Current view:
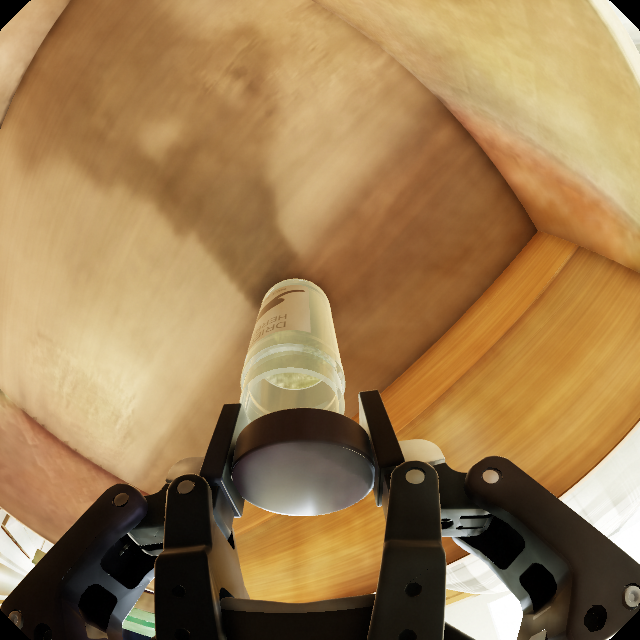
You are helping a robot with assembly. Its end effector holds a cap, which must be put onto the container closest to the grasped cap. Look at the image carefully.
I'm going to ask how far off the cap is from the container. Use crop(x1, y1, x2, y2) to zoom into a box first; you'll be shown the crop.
crop(160, 290, 370, 500)
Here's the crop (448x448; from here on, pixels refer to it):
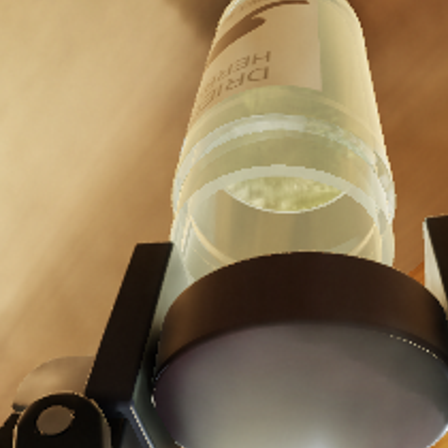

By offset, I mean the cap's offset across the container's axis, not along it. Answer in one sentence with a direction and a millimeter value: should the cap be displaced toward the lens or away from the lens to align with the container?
It should be displaced 3 mm toward the lens.

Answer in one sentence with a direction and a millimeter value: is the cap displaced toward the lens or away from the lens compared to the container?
It is displaced 3 mm away from the lens.

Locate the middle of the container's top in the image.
(282, 256)

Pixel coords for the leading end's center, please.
(306, 352)

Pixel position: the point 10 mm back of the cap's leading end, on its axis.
(307, 406)

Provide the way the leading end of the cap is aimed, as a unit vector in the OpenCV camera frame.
[-0.06, -0.45, 0.89]

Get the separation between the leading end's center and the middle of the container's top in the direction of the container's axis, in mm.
19

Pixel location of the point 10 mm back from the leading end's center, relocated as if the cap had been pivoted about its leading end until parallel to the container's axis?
(308, 406)

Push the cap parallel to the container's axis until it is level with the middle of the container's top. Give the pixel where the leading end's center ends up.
(304, 268)
